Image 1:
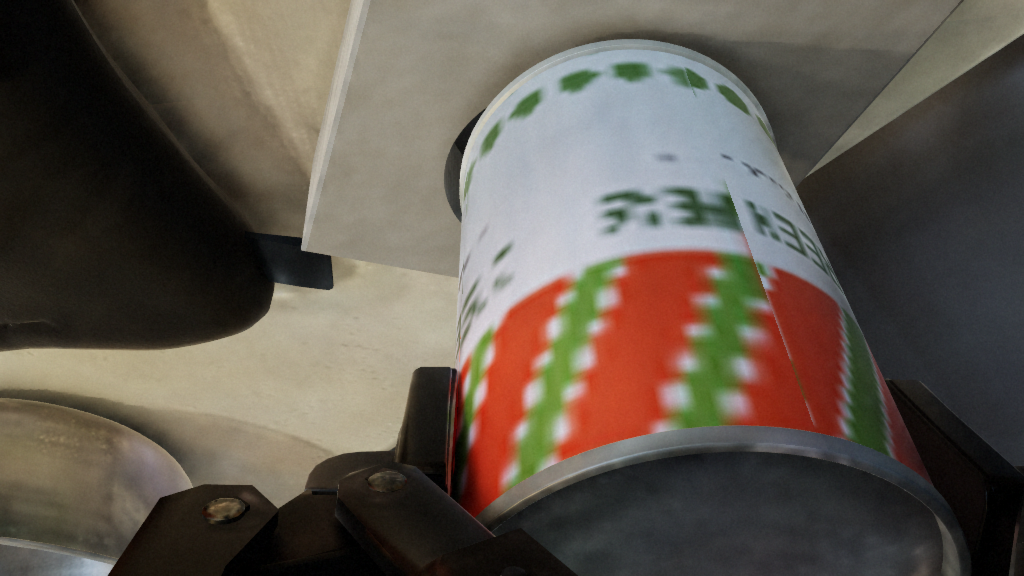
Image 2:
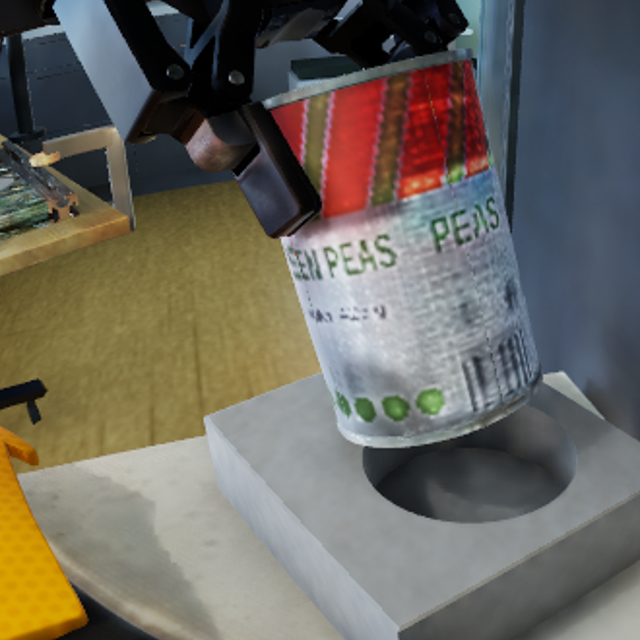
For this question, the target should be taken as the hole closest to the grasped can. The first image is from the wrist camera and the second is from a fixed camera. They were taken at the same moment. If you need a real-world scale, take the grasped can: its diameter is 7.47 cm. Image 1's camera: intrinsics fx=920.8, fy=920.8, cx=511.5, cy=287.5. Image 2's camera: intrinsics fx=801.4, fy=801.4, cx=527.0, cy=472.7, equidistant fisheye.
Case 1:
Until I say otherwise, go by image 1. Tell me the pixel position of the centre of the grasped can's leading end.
[617, 187]

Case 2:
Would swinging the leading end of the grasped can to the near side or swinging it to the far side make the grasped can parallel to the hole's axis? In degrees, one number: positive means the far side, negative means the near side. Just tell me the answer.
-16.5

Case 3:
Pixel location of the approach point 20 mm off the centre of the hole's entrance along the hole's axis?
[594, 243]

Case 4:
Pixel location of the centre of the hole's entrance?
[589, 182]

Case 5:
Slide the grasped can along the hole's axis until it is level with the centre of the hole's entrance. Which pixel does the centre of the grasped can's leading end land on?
[611, 139]

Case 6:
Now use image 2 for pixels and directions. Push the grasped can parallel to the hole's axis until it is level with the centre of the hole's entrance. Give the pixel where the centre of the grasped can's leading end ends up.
[440, 431]

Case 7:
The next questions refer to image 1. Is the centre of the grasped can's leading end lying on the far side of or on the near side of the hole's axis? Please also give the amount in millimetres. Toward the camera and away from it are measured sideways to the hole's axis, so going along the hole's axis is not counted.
15.1 mm to the near side

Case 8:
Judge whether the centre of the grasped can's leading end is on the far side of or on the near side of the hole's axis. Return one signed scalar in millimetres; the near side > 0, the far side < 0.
15.1

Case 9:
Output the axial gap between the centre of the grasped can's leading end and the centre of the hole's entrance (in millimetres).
15.5

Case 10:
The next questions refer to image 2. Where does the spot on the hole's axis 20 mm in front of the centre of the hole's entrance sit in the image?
[470, 404]

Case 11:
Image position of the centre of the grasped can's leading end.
[439, 395]

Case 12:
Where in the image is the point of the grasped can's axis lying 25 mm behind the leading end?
[421, 330]

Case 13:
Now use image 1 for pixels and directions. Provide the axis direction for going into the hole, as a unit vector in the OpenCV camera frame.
[-0.02, -0.82, 0.57]

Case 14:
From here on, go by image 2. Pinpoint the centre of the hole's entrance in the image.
[470, 452]

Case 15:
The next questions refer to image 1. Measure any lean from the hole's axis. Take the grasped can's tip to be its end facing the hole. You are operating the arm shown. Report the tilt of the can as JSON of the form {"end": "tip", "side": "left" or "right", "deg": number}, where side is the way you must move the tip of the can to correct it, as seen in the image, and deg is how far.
{"end": "tip", "side": "right", "deg": 2.1}

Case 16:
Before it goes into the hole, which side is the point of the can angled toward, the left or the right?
It's angled toward the left.

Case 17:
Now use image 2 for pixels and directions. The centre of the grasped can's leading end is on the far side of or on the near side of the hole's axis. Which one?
far side

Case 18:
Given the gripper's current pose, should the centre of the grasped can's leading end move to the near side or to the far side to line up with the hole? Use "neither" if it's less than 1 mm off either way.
near side

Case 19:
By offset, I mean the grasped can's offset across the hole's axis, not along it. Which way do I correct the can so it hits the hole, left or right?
right
